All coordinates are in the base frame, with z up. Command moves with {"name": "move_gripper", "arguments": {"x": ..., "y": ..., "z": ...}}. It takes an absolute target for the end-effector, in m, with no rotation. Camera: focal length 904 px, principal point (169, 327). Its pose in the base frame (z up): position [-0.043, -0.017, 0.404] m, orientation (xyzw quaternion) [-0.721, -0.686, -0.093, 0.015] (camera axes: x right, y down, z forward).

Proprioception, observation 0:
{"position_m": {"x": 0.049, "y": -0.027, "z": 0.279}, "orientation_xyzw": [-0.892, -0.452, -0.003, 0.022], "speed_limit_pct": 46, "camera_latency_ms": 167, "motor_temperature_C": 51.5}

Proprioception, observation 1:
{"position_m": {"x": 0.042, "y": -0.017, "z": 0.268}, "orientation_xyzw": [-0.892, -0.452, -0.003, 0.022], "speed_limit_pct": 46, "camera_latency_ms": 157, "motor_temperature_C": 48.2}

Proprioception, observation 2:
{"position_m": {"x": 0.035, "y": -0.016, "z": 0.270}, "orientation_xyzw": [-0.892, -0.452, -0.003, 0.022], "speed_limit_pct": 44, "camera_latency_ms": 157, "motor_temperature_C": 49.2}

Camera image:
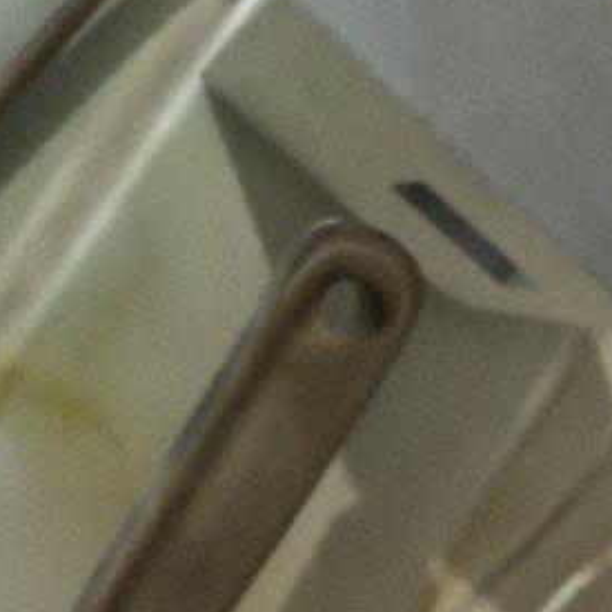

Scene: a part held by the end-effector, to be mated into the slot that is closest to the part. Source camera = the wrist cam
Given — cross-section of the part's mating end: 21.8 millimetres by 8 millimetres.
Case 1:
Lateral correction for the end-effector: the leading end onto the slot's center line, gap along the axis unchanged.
{"name": "move_gripper", "arguments": {"x": 0.044, "y": -0.006, "z": 0.262}}

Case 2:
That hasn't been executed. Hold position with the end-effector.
{"name": "move_gripper", "arguments": {"x": 0.035, "y": -0.016, "z": 0.270}}

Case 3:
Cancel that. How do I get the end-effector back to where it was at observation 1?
{"name": "move_gripper", "arguments": {"x": 0.042, "y": -0.017, "z": 0.268}}
